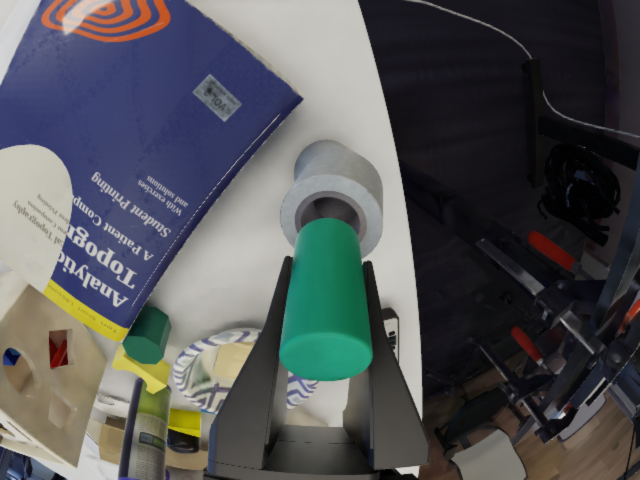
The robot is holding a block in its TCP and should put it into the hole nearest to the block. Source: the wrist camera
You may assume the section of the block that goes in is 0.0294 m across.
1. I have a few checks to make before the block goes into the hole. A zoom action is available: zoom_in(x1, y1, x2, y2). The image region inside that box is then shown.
zoom_in(190, 90, 470, 370)
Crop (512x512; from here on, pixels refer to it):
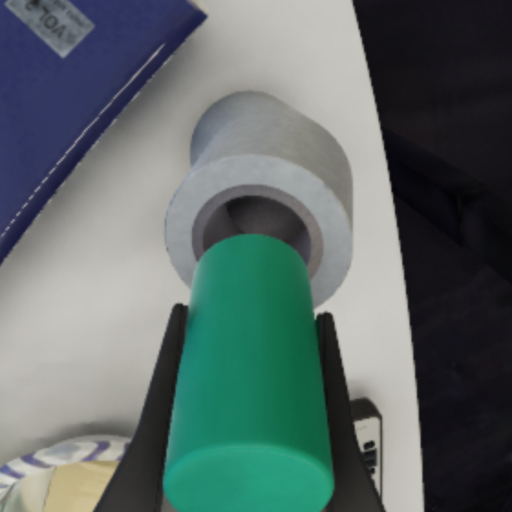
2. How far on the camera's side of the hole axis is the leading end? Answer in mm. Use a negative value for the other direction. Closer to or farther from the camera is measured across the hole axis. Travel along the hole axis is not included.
0
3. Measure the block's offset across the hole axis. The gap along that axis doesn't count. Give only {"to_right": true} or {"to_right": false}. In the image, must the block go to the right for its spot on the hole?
{"to_right": false}
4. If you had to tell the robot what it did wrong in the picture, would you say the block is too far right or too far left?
I'd say it's too far right.
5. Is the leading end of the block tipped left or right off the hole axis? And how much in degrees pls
9 deg left
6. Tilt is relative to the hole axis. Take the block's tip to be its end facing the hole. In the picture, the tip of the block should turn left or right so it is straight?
right
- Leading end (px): [251, 282]
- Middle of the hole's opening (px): [256, 245]
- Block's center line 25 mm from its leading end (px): [250, 350]
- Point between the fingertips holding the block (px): [257, 318]
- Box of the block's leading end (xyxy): [193, 232, 308, 326]
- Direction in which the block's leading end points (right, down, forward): [0.02, -0.57, 0.82]
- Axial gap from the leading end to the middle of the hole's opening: 18 mm
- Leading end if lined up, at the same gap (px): [245, 281]
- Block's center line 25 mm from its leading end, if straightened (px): [232, 346]
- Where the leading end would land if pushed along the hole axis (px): [261, 246]
